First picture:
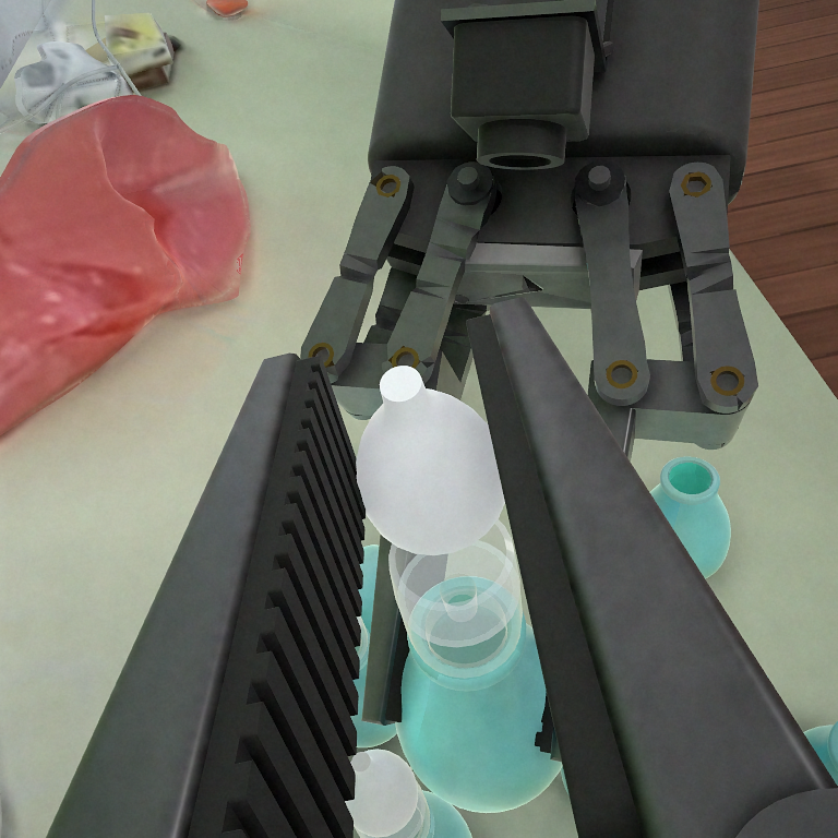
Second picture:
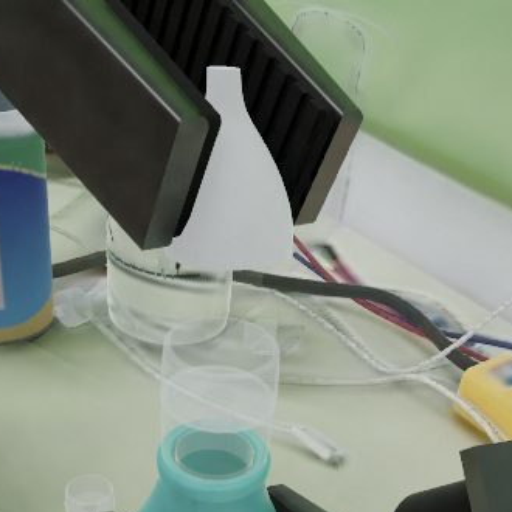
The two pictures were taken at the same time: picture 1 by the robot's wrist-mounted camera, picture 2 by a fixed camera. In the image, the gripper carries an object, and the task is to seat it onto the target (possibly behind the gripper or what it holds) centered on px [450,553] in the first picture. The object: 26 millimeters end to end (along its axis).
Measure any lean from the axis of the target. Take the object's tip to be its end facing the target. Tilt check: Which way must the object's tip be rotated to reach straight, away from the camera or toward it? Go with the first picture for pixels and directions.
The tip must be rotated 12° toward the camera.
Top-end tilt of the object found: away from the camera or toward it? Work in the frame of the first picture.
The top end is tilted 12° toward the camera.
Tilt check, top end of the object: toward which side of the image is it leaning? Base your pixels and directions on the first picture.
Left
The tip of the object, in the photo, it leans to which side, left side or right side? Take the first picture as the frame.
right
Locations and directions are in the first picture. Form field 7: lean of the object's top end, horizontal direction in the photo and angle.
Left, 2°
